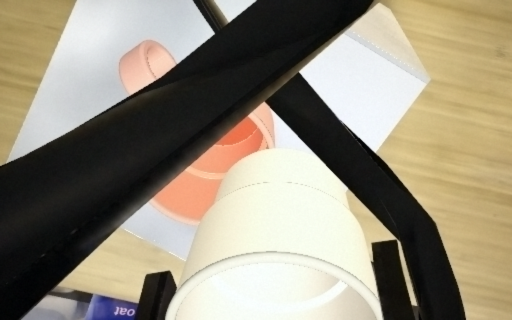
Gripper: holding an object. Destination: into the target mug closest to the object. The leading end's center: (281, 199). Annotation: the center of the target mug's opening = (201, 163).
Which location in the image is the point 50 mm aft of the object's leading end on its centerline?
(277, 298)

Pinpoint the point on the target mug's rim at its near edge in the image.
(213, 99)

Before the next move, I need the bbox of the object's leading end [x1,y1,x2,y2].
[219, 145, 345, 248]

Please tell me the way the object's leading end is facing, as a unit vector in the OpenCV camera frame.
[0.06, -0.54, 0.84]

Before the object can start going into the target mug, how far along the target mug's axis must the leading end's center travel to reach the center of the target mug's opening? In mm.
27.7 mm

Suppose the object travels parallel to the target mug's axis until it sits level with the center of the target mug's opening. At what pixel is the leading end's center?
(284, 166)

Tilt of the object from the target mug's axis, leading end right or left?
left

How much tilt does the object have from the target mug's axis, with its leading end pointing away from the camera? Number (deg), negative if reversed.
-6

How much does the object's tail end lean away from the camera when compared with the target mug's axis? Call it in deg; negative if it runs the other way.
6
